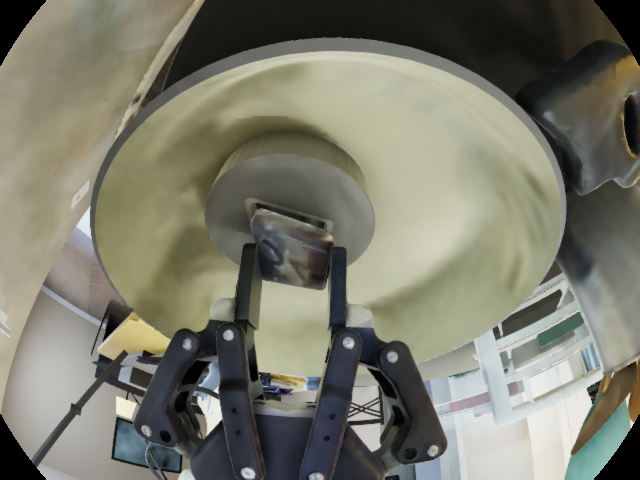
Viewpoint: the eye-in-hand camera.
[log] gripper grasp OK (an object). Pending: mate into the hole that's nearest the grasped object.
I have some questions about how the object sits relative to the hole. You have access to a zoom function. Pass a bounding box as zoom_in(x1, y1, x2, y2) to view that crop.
zoom_in(220, 160, 390, 330)
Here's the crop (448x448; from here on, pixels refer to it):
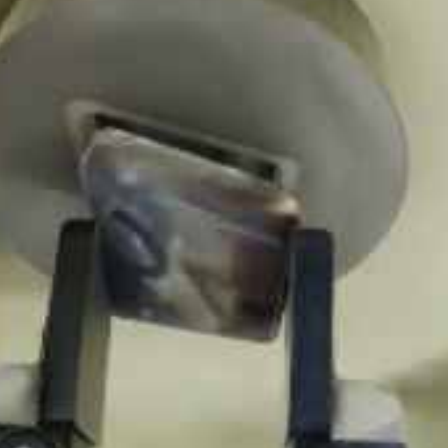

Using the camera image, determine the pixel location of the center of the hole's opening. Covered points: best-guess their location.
(179, 191)

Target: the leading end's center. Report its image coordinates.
(189, 219)

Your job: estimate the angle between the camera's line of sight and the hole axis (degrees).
46

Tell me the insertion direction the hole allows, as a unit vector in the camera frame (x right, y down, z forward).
[-0.01, -0.73, 0.68]

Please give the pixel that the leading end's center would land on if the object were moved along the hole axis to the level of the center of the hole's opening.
(192, 191)

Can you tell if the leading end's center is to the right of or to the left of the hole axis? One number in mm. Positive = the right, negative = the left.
2.9

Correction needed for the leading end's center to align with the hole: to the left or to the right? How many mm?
2.9 mm left

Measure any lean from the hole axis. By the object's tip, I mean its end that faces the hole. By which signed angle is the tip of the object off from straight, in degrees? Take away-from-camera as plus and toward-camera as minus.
+18°
